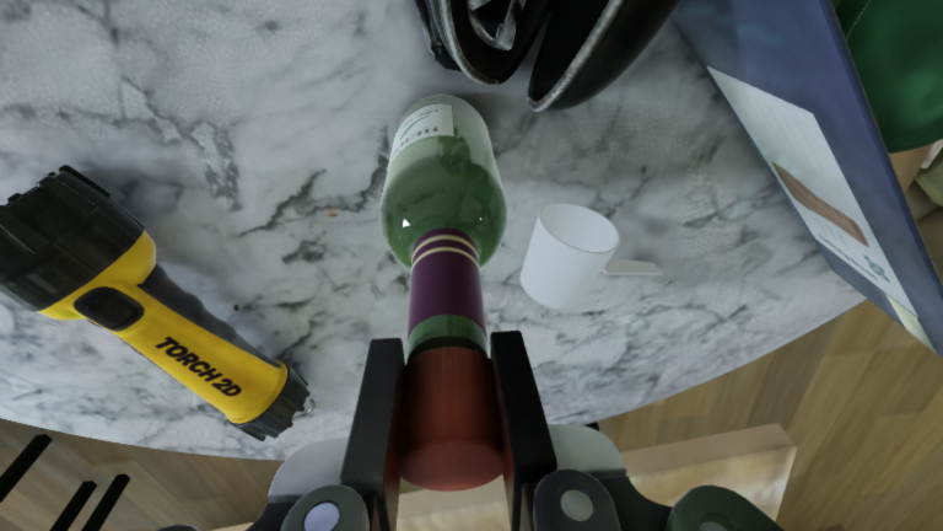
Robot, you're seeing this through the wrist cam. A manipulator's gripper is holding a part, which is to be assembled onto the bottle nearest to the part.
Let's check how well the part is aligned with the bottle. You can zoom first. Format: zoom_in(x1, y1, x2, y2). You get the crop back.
zoom_in(370, 300, 580, 510)
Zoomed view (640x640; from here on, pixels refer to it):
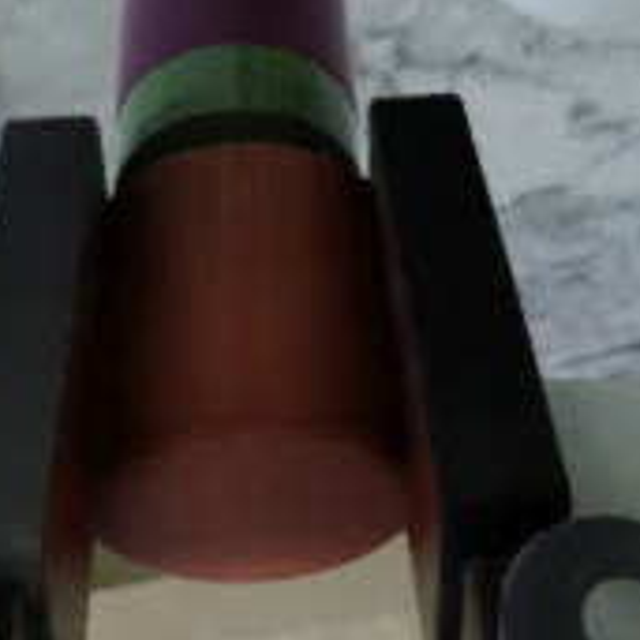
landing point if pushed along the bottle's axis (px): (243, 198)
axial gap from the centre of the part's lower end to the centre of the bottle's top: 4 mm
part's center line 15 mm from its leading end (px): (250, 415)
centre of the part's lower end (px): (244, 239)
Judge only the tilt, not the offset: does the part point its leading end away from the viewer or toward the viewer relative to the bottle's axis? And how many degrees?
toward, 4 degrees
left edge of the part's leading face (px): (93, 246)
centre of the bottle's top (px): (239, 199)
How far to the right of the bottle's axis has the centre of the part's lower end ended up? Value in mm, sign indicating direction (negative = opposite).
0
